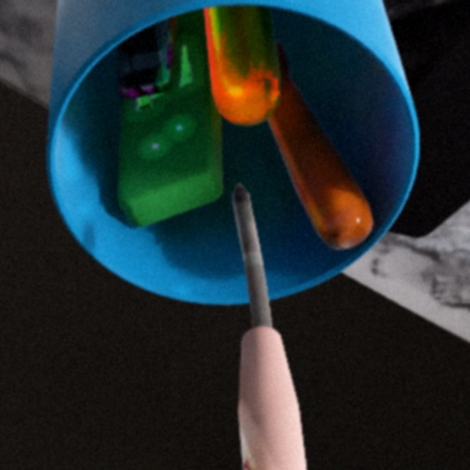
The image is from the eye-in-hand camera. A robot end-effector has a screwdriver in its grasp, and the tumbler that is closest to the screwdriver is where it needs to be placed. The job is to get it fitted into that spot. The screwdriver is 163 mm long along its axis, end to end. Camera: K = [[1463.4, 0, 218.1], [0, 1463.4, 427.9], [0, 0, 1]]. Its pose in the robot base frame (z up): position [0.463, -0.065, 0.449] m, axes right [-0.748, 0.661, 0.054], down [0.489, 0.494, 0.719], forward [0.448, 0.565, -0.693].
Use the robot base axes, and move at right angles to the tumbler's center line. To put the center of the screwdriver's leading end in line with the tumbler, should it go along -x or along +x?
-x

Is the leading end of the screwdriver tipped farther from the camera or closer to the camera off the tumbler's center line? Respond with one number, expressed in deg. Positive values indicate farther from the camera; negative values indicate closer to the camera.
1

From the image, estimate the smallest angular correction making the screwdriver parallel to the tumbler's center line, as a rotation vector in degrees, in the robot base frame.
[-1, 1, 0]

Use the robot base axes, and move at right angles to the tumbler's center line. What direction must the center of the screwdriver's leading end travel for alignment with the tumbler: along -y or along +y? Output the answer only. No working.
-y

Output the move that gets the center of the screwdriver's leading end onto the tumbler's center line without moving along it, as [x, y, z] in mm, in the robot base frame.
[-1.8, -3.7, 0.0]

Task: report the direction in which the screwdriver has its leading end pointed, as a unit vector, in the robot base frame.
[0.01, 0.02, -1.00]

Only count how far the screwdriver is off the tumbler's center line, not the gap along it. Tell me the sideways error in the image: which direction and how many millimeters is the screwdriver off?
Right, 0.7 mm

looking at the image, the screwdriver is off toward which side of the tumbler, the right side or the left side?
the right side

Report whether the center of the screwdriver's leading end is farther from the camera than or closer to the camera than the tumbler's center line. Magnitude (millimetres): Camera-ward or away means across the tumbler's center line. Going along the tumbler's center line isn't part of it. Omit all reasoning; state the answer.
4.0 mm farther

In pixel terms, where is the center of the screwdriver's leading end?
(238, 185)

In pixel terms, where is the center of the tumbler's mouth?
(233, 166)

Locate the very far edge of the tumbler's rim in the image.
(247, 299)

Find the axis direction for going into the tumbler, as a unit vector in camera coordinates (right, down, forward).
[-0.05, -0.72, 0.69]

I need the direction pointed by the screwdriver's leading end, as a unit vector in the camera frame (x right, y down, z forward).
[-0.05, -0.71, 0.71]

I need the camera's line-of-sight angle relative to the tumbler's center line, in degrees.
36

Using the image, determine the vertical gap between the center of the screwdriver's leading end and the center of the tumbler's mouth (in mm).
2.0

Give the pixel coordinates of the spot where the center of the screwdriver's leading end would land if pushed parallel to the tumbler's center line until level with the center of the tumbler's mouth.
(238, 180)
